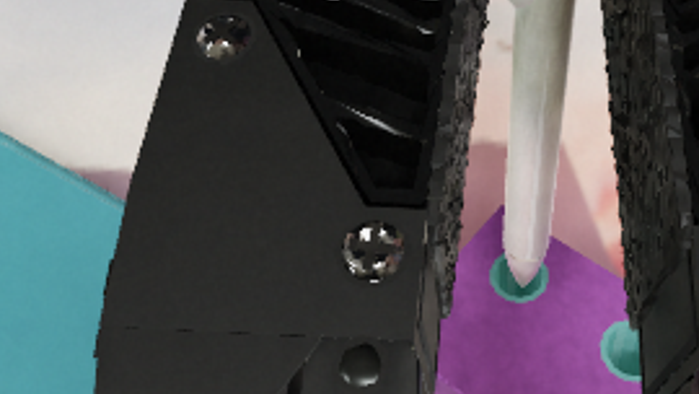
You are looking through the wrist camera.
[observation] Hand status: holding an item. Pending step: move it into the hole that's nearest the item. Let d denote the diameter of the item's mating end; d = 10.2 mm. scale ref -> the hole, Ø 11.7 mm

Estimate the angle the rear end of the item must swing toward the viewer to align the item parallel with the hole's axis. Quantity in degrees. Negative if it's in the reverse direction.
1
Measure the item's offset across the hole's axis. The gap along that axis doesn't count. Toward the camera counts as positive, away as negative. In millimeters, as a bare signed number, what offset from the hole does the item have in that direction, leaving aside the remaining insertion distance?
4
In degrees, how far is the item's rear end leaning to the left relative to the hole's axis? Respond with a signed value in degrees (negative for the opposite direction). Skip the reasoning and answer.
-1
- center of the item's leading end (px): (522, 284)
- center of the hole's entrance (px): (519, 275)
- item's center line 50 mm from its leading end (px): (532, 146)
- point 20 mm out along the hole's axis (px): (521, 228)
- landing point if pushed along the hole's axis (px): (522, 291)
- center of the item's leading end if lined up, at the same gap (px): (519, 268)
